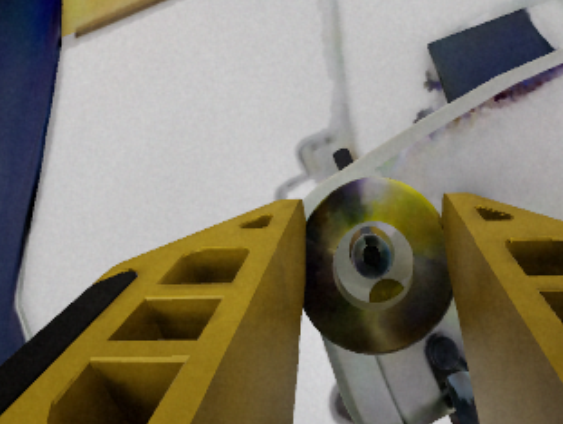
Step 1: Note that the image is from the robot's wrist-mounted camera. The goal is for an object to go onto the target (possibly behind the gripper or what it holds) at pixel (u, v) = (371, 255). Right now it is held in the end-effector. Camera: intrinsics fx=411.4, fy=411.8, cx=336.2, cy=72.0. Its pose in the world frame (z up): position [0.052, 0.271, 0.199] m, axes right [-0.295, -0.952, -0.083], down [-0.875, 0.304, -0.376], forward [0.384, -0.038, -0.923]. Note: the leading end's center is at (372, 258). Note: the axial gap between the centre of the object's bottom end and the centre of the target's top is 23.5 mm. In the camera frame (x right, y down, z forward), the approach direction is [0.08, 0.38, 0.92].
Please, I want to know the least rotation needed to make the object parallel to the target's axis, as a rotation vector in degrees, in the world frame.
[4, 11, 0]
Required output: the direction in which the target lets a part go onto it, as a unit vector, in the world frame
[0.00, 0.00, -1.00]
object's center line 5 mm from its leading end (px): (372, 264)
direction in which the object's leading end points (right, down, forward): [0.09, 0.19, 0.98]
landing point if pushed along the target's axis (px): (372, 255)
